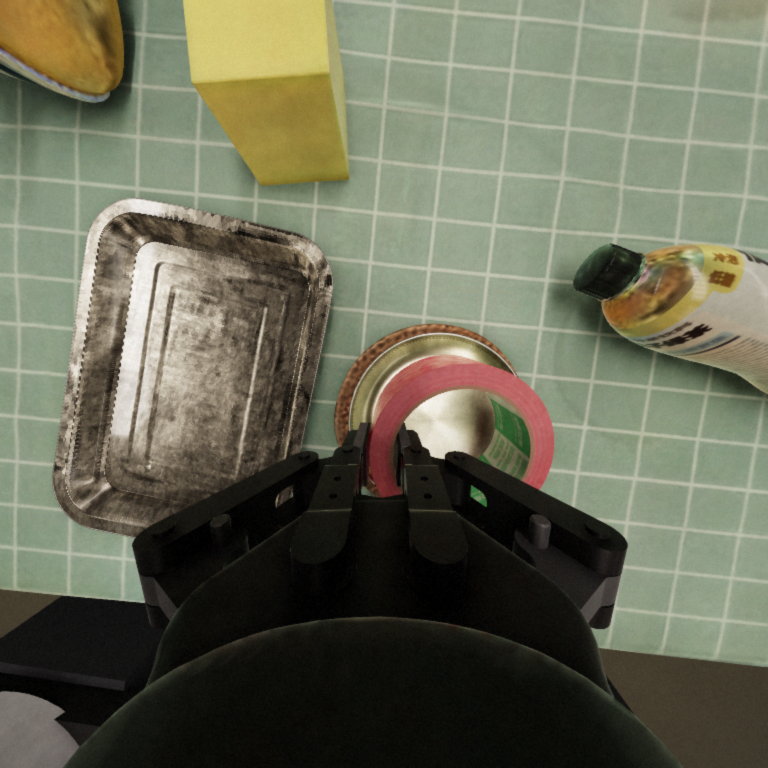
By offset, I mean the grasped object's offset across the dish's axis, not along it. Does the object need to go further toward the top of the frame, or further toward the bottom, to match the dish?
Further toward the bottom
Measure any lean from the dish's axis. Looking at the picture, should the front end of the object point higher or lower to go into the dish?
lower
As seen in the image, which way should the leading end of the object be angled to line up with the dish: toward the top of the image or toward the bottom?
bottom
